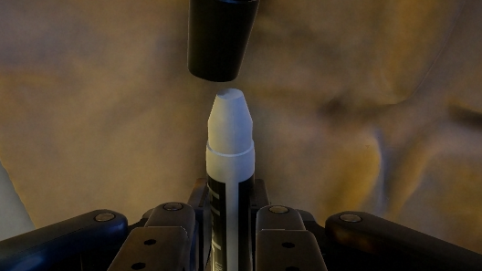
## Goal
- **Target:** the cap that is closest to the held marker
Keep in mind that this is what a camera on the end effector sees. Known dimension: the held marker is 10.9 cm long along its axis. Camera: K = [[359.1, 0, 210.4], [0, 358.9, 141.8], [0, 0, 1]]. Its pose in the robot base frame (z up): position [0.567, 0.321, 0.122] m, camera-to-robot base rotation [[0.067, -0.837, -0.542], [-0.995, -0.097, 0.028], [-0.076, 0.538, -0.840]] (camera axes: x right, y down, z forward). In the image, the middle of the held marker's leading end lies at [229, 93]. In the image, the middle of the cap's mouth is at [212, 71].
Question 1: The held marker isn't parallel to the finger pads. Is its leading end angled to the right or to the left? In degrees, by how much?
0°
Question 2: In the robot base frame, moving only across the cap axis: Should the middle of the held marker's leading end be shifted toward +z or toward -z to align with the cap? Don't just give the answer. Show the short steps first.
Move to the right ≈ -6.4 mm, along [-0.08, -1.00, 0.02]
Move further from the camera ≈ 2.7 mm, along [0.01, -0.02, -1.00]
z: -6.4 × 0.02 + 2.7 × -1.0 = -2.8 mm
Final answer: -z
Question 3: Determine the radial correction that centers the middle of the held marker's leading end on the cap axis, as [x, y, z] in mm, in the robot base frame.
[0.5, 6.3, -2.9]
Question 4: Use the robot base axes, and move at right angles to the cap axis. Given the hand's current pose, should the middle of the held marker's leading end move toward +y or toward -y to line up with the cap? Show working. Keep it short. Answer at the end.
Move to the right ≈ -6.4 mm, along [-0.08, -1.00, 0.02]
Move further from the camera ≈ 2.7 mm, along [0.01, -0.02, -1.00]
y: -6.4 × -1.0 + 2.7 × -0.02 = 6.3 mm
Final answer: +y
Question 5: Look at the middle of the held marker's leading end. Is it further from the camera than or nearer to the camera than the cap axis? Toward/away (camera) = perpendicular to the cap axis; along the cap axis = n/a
nearer
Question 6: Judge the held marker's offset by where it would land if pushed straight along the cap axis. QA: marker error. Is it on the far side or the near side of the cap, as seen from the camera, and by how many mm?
Near side, 2.7 mm
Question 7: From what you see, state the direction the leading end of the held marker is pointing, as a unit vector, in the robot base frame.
[0.99, 0.10, 0.00]
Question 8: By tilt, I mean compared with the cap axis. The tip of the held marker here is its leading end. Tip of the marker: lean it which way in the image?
Right
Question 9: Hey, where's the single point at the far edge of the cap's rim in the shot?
[214, 62]
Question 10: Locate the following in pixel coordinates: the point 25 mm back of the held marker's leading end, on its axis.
[230, 159]
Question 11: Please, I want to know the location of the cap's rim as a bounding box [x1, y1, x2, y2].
[189, 61, 236, 81]
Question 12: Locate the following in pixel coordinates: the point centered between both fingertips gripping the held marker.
[231, 203]
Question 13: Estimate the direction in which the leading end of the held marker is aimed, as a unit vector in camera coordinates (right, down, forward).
[-0.04, -0.84, -0.54]
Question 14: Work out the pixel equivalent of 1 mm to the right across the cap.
3.3
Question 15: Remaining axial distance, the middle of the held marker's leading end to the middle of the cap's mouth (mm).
5.2 mm
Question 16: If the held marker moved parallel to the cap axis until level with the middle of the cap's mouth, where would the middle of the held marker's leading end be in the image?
[232, 78]
